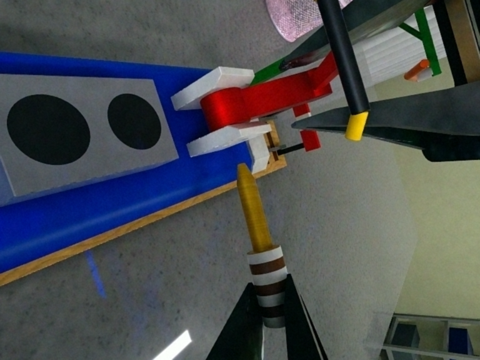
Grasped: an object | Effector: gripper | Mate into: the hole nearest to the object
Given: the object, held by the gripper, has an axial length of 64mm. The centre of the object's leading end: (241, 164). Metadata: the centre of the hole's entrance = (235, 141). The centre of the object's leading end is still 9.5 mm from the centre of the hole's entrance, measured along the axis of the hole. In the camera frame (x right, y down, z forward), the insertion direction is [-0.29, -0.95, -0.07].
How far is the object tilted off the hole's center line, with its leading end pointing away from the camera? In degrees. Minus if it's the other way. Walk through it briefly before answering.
Leading end at (241, 164)
50 mm back along its center line: (272, 285)
If it were straight, that would be at (275, 277)
The difference has a component of 9.7 px toward the camera
At about 1.05 px/mm, that's 9.7 / 1.05 = 9.2 mm
Its tail end leans asin(9.2 / 50) = 11° that way, so its leading end points away from the camera
Answer: 11
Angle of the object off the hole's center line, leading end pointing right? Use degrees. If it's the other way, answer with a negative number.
2
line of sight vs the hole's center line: 87°
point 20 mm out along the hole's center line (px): (249, 187)
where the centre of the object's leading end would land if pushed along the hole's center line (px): (234, 141)
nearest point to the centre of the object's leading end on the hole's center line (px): (242, 163)
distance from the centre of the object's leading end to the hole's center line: 2.1 mm
